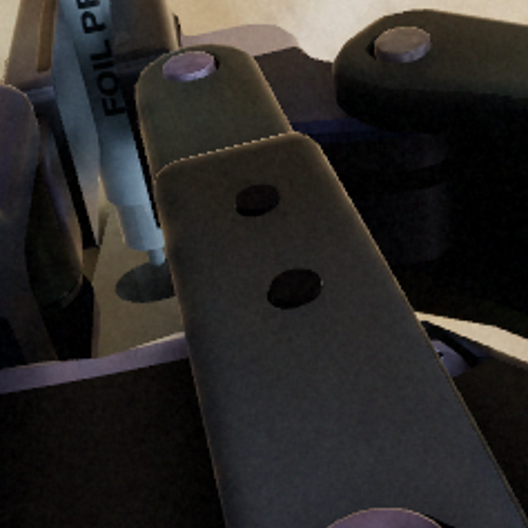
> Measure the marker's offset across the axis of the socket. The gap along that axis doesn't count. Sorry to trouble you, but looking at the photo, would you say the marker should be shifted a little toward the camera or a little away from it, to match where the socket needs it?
away

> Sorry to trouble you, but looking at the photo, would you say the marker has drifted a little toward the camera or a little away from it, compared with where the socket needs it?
toward

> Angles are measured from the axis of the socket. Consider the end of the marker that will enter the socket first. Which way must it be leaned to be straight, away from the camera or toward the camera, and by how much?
Toward the camera, 10°

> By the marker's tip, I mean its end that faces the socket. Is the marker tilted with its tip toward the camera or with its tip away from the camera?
It's tilted 10° with its tip away from the camera.

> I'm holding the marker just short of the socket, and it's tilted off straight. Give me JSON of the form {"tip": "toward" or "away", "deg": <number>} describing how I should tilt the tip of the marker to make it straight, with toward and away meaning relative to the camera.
{"tip": "toward", "deg": 10}
